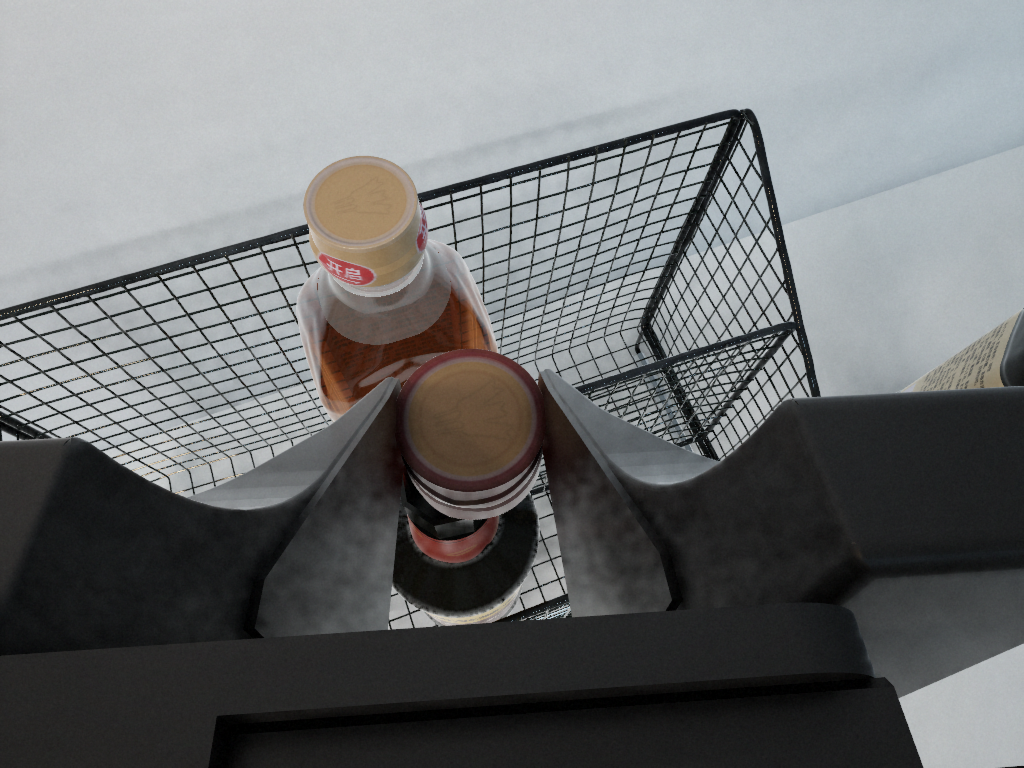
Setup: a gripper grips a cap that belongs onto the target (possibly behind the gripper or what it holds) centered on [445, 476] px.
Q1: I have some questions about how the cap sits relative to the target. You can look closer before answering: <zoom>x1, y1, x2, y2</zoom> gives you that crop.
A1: <zoom>320, 310, 600, 590</zoom>
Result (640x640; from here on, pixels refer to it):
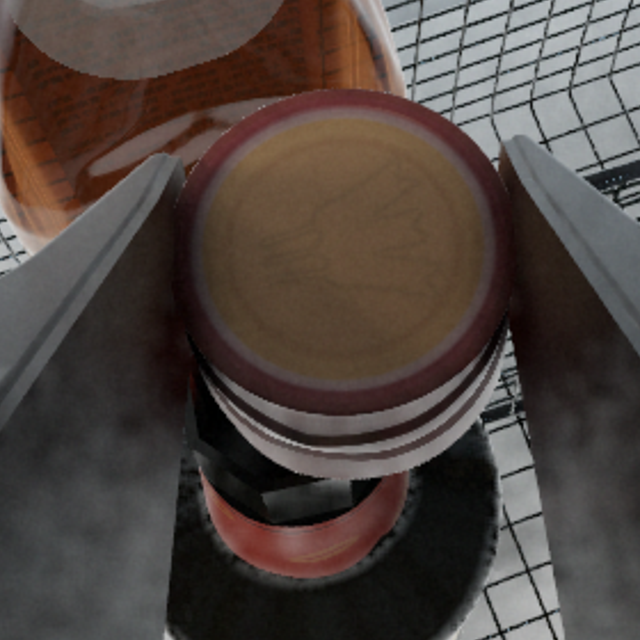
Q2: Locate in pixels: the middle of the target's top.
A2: (285, 380)
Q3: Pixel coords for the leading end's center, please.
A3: (353, 331)
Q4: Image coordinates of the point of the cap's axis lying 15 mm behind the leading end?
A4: (346, 280)
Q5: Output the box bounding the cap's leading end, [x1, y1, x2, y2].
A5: [200, 191, 505, 482]
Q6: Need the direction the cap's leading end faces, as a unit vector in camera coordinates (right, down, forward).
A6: [-0.01, 0.42, 0.91]
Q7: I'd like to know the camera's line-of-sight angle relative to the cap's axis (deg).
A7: 19
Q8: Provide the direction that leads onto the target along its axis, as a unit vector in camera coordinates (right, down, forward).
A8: [-0.03, 0.38, 0.92]
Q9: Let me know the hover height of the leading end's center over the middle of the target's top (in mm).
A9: 26.0
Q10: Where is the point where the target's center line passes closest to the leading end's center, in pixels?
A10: (270, 315)
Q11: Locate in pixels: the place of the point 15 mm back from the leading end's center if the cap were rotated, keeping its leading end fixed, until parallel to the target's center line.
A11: (349, 286)
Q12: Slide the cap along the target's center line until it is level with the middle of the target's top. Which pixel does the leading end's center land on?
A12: (358, 393)
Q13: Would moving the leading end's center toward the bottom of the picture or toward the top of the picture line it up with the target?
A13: up
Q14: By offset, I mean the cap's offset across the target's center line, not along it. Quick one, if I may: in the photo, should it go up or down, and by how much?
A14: Up, 1.6 mm
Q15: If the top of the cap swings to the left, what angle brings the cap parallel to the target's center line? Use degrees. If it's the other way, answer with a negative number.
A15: -1
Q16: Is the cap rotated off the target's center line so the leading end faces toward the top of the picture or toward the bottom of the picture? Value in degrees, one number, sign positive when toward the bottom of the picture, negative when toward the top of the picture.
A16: +2
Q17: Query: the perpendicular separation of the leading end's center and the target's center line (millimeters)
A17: 8.8
